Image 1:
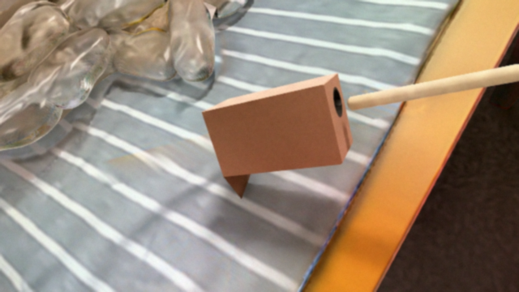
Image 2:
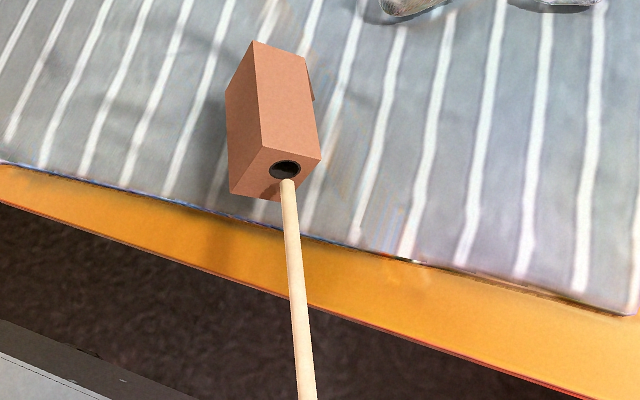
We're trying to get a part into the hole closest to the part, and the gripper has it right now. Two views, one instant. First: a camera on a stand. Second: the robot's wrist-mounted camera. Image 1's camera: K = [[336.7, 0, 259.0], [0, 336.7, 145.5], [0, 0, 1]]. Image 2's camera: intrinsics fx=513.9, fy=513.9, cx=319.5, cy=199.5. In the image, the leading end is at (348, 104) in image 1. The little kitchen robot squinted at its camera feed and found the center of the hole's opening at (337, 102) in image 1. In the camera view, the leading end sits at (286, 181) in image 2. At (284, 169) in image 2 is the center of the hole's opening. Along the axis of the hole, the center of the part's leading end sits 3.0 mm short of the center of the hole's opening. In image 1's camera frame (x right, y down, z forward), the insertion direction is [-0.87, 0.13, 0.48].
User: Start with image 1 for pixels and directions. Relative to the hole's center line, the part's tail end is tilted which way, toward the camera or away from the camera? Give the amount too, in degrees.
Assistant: Toward, 1°
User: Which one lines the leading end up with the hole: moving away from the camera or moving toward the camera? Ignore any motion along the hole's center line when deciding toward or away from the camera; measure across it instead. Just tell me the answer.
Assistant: Toward
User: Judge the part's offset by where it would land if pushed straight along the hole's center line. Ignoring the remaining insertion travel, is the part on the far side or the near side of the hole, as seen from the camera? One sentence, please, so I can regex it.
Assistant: It is on the far side.
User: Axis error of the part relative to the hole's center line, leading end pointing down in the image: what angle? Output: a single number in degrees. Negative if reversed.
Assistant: 0
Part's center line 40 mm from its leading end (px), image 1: (490, 77)
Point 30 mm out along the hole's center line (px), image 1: (437, 82)
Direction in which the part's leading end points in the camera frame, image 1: [-0.86, 0.12, 0.50]
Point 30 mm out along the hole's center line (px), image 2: (295, 254)
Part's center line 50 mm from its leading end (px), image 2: (301, 334)
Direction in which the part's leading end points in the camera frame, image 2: [-0.11, -0.83, 0.55]
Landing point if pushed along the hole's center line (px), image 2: (285, 173)
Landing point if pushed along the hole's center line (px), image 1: (339, 105)
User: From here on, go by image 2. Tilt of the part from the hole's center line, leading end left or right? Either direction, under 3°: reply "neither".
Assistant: neither
